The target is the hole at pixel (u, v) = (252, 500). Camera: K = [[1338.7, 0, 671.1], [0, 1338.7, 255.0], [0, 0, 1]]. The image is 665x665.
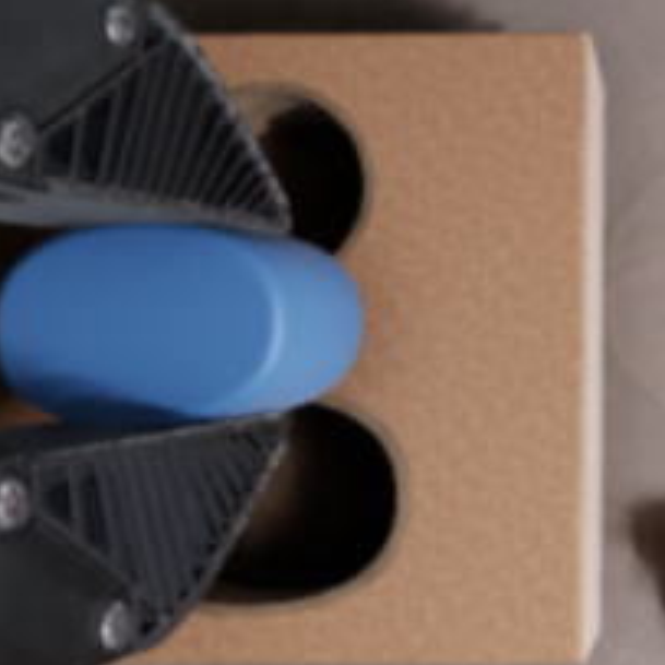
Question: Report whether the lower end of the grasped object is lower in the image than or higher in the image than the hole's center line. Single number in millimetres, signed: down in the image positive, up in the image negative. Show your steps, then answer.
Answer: Leading end at (229, 323), hole at (252, 500)
Gap along the axis ≈ 4.8 mm
Pushed straight in, it lands at (239, 326)
Its miss has a component of 172.9 px up in the image
Scale that way ≈ 6.5 px/mm
Offset = 172.9 / 6.5 = 26.6 mm
So: -26.6

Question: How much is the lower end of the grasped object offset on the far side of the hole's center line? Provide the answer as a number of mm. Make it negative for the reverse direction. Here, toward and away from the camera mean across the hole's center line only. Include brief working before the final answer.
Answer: Leading end at (229, 323), hole at (252, 500)
Gap along the axis ≈ 4.8 mm
Pushed straight in, it lands at (239, 326)
Its miss has a component of 32.2 px farther from the camera
Scale that way ≈ 6.38 px/mm
Offset = 32.2 / 6.38 = 5.0 mm
So: 5.0
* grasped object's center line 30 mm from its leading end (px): (145, 323)
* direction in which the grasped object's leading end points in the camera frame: [0.04, 0.05, 1.00]
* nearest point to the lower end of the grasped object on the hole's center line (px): (241, 501)
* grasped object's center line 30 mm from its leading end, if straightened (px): (150, 303)
